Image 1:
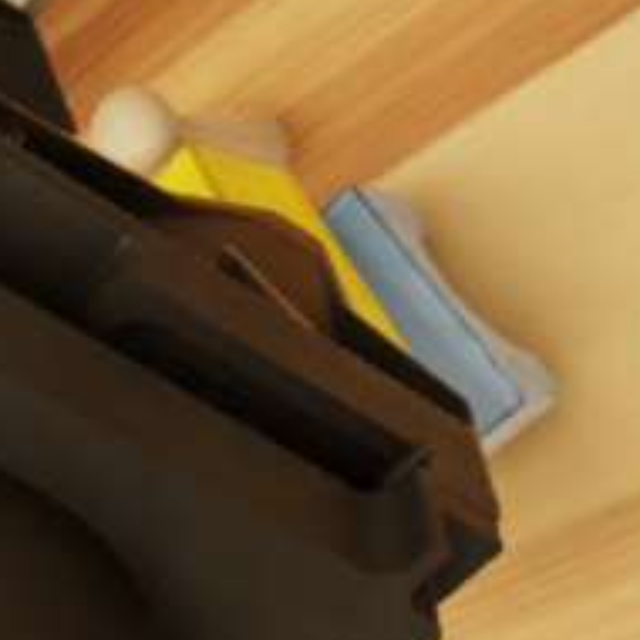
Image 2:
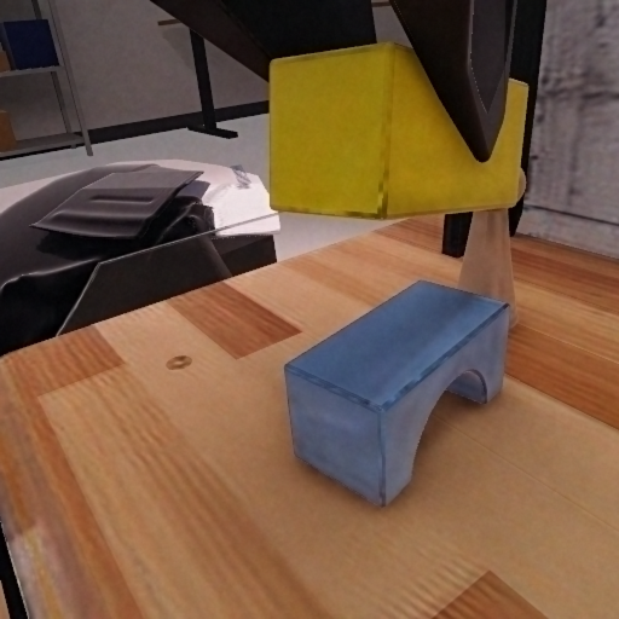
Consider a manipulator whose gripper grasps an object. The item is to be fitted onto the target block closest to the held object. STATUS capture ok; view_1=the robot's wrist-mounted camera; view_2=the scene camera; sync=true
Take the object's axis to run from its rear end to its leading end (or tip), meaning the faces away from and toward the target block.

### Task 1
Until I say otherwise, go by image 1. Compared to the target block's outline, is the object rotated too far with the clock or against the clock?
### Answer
against
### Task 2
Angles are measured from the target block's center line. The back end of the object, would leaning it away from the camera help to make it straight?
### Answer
No
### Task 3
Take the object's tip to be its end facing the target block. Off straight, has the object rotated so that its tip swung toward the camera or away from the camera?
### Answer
Toward the camera
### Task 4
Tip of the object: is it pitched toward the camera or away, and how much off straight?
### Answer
Toward, 11.6°
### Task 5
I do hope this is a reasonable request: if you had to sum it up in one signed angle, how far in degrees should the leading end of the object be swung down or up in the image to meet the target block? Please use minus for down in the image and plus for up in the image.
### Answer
+7.4°
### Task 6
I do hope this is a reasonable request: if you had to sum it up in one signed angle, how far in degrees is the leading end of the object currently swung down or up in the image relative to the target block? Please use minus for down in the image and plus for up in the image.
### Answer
-7.4°
